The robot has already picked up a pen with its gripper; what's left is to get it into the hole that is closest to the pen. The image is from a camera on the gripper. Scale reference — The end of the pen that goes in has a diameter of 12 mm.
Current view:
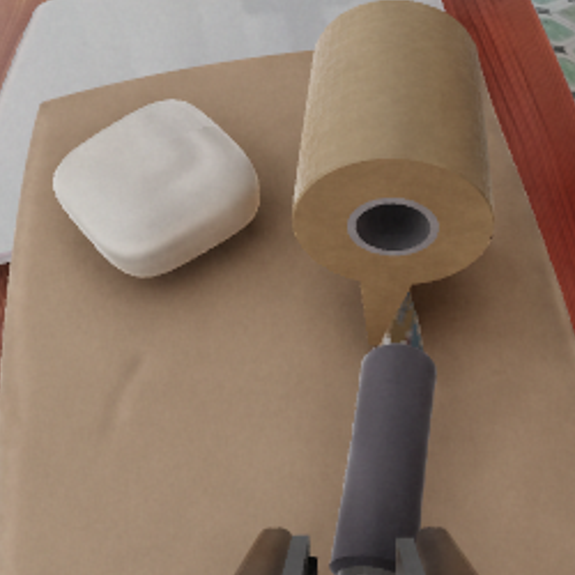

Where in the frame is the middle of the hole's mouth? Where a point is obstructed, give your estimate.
[393, 228]

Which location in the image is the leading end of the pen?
[409, 293]

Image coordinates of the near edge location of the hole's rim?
[392, 203]

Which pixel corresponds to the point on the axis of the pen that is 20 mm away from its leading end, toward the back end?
[397, 383]

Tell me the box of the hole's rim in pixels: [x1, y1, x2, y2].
[355, 203, 430, 250]

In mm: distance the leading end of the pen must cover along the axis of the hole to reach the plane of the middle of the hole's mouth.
13.9 mm

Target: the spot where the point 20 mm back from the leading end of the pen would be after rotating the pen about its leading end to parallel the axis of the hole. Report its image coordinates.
[408, 391]

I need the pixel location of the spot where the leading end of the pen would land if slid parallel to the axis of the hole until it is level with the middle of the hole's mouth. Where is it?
[409, 234]

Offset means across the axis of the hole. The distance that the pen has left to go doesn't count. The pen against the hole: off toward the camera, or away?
away

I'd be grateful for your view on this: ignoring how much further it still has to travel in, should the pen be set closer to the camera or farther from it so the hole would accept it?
closer

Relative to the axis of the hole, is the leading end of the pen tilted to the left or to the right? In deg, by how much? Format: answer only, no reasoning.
5.0 deg right

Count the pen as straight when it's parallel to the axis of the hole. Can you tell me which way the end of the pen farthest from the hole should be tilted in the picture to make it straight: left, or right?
Right

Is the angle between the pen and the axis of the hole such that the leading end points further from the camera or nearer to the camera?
further
